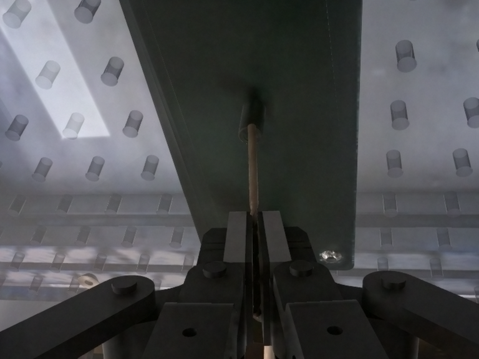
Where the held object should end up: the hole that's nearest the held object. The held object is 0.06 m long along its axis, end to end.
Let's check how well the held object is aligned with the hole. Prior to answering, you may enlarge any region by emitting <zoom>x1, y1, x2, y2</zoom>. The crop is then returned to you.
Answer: <zoom>160, 90, 300, 230</zoom>
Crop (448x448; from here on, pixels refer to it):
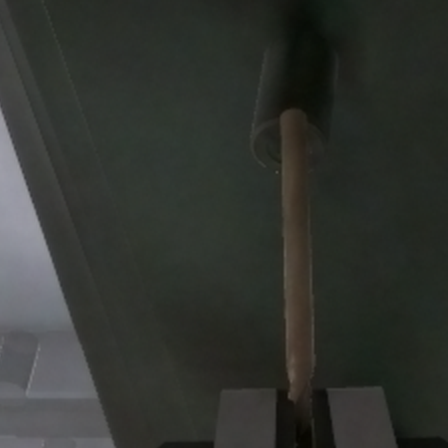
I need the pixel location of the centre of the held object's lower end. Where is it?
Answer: [293, 114]
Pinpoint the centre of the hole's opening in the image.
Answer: [288, 149]
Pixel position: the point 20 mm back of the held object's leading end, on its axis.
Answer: [298, 293]
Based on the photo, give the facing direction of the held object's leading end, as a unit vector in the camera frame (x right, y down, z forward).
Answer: [-0.01, -0.87, 0.48]
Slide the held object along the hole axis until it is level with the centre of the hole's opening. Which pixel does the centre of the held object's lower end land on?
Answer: [295, 102]
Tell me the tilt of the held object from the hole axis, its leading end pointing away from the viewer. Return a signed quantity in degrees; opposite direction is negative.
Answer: -12
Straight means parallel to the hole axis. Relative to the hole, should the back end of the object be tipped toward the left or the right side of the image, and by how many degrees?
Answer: Toward the left side, 8 degrees
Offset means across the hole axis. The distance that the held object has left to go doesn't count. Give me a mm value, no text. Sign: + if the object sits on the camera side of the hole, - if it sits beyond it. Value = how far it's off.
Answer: 6
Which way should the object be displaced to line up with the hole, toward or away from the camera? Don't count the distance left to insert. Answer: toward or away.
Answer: away
